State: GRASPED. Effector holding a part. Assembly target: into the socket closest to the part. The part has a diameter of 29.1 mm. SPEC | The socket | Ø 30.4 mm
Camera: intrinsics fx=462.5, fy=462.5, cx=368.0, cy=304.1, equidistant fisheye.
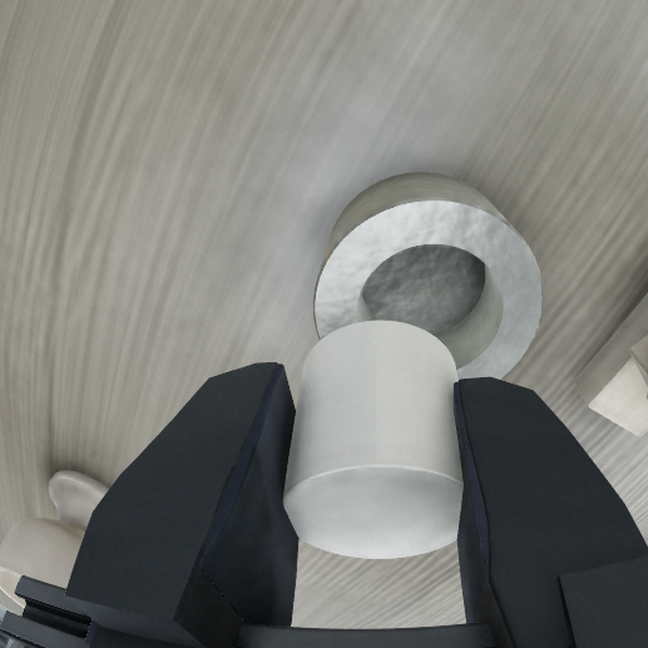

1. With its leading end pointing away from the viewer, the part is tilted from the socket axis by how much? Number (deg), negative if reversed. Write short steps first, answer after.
If it were straight, the part would be seen about 36° from end-on
It's seen about 45° from end-on
Its back end leans 45 - 36 = 9° away from the viewer, so its leading end points toward the viewer
Answer: -9

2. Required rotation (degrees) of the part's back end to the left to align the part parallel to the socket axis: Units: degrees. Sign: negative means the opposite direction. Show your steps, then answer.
Leading end at [379, 380]
20 mm back along its center line: [380, 468]
If it were straight, that would be at [380, 455]
The difference has a component of 2.0 px to the left
At about 6.39 px/mm, that's 2.0 / 6.39 = 0.3 mm
Its back end leans asin(0.3 / 20) = 1° that way, so its leading end points to the right
Answer: -1

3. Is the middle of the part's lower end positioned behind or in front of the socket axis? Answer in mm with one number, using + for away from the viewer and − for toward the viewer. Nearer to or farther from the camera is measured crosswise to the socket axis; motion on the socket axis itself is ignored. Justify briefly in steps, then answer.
Leading end at [379, 380], socket at [431, 314]
Gap along the axis ≈ 12.4 mm
Pushed straight in, it lands at [379, 345]
Its miss has a component of 25.7 px away from the viewer
Scale that way ≈ 4.17 px/mm
Offset = 25.7 / 4.17 = 6.2 mm
Answer: 6.2

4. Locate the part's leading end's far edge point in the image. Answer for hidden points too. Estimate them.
[387, 428]

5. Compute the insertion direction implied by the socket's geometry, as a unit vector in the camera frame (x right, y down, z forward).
[0.02, -0.45, 0.89]

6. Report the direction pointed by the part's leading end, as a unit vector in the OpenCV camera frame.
[0.01, -0.58, 0.81]

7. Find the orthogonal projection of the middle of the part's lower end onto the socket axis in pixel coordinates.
[438, 346]

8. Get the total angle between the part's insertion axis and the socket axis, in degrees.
9
